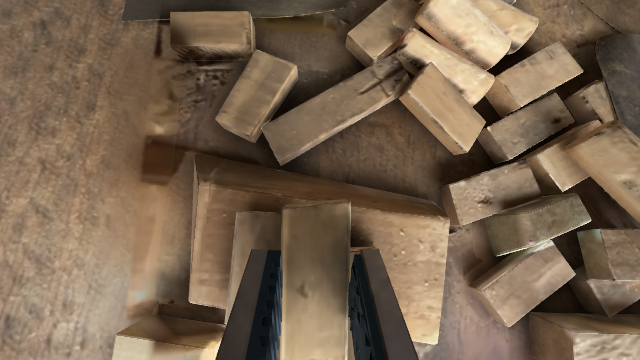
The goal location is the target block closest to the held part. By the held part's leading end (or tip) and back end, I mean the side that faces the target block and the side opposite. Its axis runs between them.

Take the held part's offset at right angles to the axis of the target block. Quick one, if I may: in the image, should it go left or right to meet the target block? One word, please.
left
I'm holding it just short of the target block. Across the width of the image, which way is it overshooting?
To the right.
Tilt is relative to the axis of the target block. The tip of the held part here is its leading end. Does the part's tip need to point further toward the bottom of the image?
Yes
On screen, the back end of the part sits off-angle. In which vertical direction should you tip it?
Up
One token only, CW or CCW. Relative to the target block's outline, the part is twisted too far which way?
CCW
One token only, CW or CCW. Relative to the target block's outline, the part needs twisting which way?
CW
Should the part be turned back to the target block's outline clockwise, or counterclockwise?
clockwise
